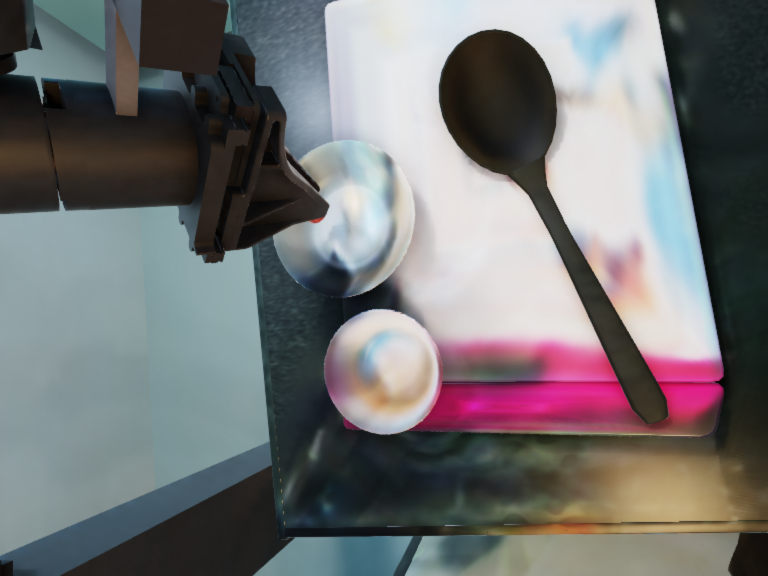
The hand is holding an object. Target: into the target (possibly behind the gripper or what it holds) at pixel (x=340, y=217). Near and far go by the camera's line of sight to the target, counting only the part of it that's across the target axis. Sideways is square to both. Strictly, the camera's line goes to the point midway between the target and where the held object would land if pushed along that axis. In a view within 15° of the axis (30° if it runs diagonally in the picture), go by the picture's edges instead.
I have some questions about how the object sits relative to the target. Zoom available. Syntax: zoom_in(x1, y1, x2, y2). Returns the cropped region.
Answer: zoom_in(150, 20, 500, 370)
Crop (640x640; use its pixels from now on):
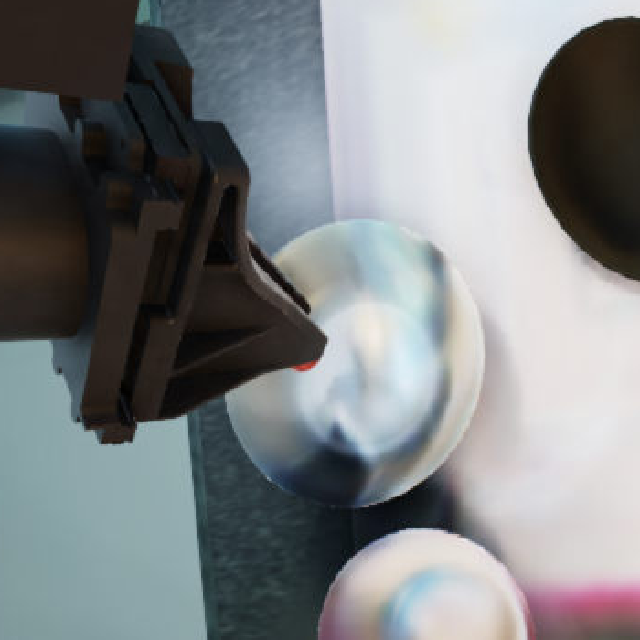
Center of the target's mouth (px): [347, 360]
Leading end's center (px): [303, 346]
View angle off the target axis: 27°
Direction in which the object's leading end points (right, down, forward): [0.37, 0.06, 0.93]
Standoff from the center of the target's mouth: 3.1 mm
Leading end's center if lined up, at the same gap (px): [344, 358]
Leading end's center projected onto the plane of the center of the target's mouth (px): [306, 348]
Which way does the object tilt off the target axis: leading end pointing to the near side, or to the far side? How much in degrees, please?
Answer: Near side, 3°
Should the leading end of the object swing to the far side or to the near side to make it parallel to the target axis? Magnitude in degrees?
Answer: Far side, 3°
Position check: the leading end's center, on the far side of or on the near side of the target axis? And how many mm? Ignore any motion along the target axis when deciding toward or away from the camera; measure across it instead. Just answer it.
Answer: Far side, 18.7 mm
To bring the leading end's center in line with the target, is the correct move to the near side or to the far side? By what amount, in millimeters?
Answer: Near side, 18.7 mm
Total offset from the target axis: 19.3 mm
